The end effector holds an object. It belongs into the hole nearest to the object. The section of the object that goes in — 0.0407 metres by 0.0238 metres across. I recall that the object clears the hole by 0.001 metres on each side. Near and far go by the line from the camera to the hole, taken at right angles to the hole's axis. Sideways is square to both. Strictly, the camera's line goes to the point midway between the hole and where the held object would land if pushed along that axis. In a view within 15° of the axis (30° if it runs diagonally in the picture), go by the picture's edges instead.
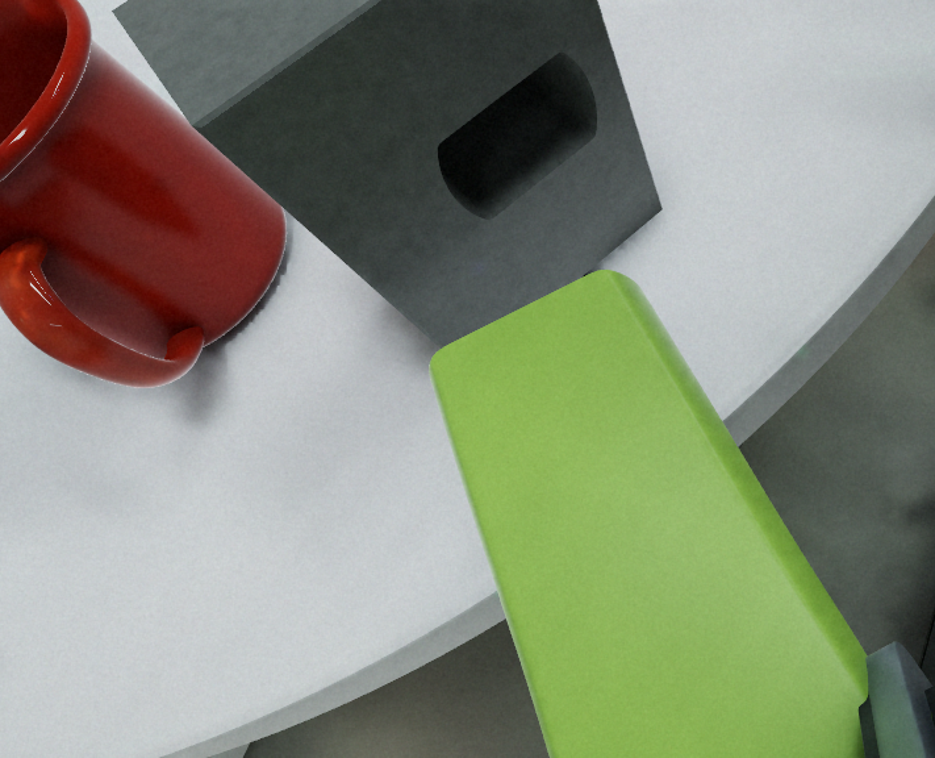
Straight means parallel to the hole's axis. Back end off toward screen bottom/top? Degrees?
Toward screen bottom, 17°

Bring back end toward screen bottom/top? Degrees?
Toward screen top, 17°

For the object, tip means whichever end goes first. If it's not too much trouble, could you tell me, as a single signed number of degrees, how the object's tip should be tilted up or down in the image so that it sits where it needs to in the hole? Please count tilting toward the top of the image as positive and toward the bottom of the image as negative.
-17°

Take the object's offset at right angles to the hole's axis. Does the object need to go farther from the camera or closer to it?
Farther from the camera, by 21.1 mm.

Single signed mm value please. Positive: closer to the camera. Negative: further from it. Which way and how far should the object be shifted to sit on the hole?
-21.1

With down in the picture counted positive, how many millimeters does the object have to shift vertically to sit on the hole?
-25.9 mm

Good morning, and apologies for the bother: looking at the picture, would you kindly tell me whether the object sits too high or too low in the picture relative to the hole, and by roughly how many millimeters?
Too low, by 25.9 mm
